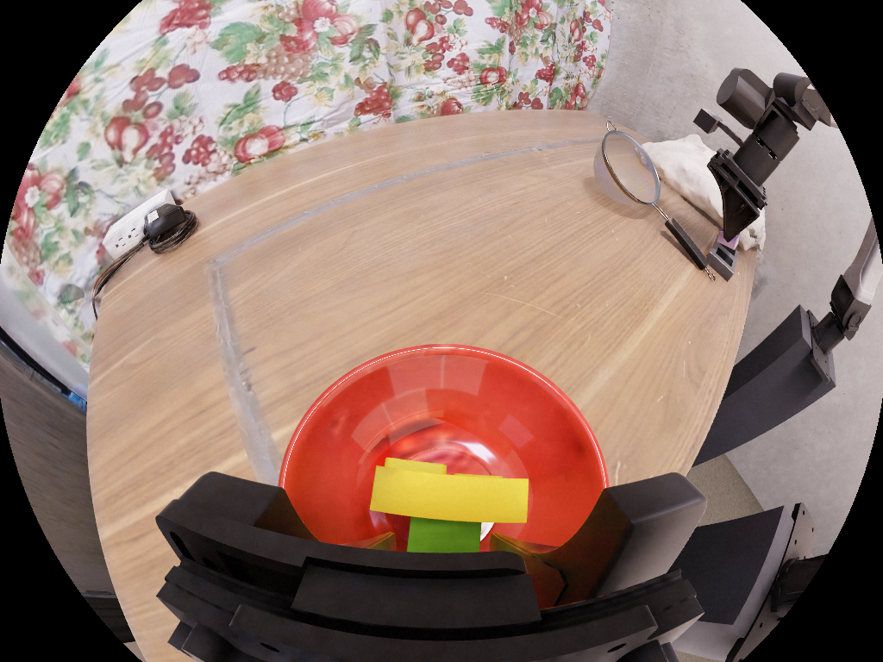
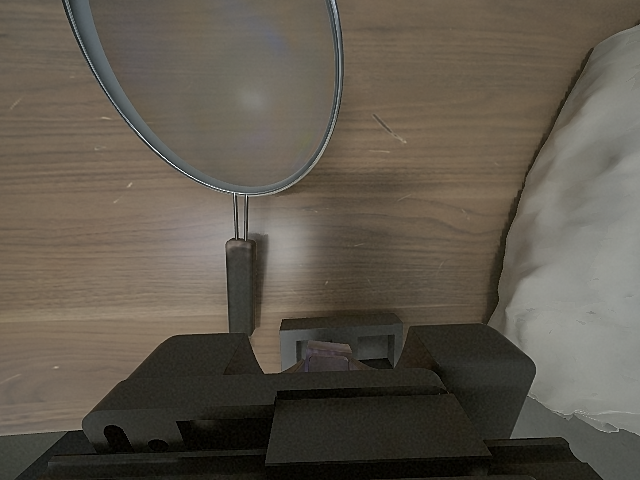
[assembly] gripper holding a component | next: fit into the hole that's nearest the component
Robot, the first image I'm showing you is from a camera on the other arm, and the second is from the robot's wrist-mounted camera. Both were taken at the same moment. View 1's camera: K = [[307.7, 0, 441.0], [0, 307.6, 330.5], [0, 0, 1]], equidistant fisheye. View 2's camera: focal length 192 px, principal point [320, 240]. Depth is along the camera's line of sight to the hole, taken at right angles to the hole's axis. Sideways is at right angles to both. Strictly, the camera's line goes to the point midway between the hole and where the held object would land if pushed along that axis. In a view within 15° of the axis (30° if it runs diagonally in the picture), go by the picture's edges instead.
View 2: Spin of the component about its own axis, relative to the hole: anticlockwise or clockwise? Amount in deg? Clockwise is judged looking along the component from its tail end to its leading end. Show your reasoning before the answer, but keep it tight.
Across its leading end, its midline runs from [306, 362] to [347, 366]
Matched to the hole, that would run from [306, 365] to [347, 363]
So it's rolled about 7° clockwise
Answer: 7° clockwise

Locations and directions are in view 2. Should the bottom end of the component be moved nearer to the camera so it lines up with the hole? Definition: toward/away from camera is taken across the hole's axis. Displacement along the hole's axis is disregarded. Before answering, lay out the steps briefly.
View 2: leading end at [326, 364], hole at [315, 357]
View 1: leading end at [727, 242], hole at [724, 256]
Let g be the gap along the axis, d the offset away from view 2's camera, and s the offset to the right in view 2
s ≈ 8.5 mm
In view 2 it looks 5.4 mm out along the axis: 0.61 g + 0.79 d - 0.03 s = 5.4
In view 1 it looks 20.9 mm out along the axis: 0.95 g + 0.05 d + 0.32 s = 20.9
Solving: g = 19.6 mm, d = -7.9 mm
Answer: No

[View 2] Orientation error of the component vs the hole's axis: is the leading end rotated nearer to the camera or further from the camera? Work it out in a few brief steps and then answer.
If it were straight, the component would be seen about 40° from end-on
It's seen about 20° from end-on
Its tail end leans 40 - 20 = 20° nearer to the camera, so its leading end points further from the camera
Answer: Further

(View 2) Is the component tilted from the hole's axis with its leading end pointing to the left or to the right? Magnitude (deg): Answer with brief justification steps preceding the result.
Leading end at [326, 364]
10 mm back along its center line: [327, 370]
If it were straight, that would be at [328, 375]
The difference has a component of 0.7 px to the left
At about 1.39 px/mm, that's 0.7 / 1.39 = 0.5 mm
Its tail end leans asin(0.5 / 10) = 3° that way, so its leading end points to the right
Answer: 3° right
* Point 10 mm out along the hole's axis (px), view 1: [728, 252]
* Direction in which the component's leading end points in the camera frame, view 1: [0.22, 0.73, 0.65]
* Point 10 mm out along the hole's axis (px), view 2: [316, 366]
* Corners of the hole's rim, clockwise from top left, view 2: [295, 340], [334, 338], [335, 373], [297, 376]
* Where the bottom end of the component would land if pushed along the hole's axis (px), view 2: [324, 347]
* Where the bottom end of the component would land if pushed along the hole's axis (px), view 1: [721, 251]

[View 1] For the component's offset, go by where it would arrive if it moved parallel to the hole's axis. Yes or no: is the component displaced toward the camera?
No

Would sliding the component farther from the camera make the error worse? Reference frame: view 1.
Yes
